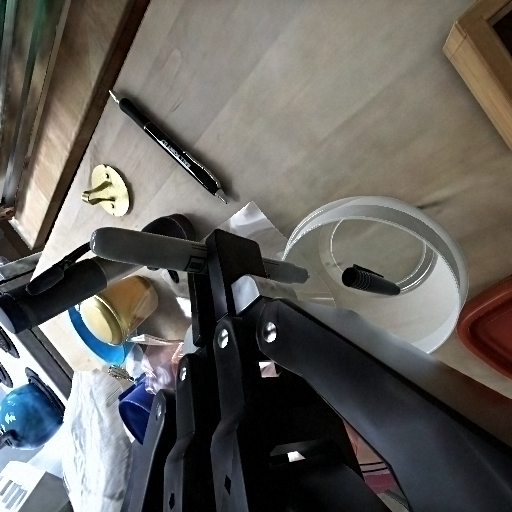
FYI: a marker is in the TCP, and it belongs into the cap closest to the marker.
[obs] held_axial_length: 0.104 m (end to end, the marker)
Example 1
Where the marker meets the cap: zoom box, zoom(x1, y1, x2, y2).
zoom(230, 200, 370, 340)
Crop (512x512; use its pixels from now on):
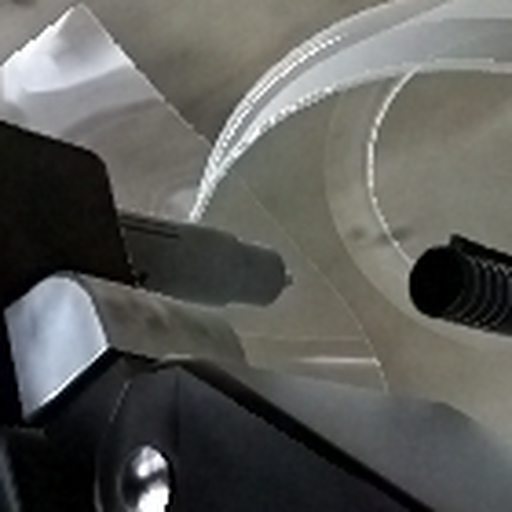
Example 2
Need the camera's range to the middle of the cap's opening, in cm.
17.8 cm
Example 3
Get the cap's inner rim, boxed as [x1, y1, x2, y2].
[410, 249, 464, 313]
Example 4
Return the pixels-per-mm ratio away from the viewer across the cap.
4.9
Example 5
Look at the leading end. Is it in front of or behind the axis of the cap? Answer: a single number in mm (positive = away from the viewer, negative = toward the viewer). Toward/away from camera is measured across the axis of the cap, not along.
-2.6
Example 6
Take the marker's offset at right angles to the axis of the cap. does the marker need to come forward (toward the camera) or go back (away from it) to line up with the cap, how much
back, 2.6 mm
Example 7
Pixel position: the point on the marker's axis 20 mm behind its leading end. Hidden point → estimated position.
(199, 265)
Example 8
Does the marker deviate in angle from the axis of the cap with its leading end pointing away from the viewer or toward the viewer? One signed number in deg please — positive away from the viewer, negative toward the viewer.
10
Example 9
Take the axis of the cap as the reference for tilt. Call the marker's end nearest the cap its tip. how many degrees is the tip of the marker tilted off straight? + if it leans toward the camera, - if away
-10°
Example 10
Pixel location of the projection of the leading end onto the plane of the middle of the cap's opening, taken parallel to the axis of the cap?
(439, 320)
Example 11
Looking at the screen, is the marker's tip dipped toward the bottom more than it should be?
No
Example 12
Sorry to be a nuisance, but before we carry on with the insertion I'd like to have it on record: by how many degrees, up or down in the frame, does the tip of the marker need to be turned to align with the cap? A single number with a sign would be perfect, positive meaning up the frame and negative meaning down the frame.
-3°
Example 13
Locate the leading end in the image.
(290, 281)
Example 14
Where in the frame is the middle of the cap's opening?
(436, 281)
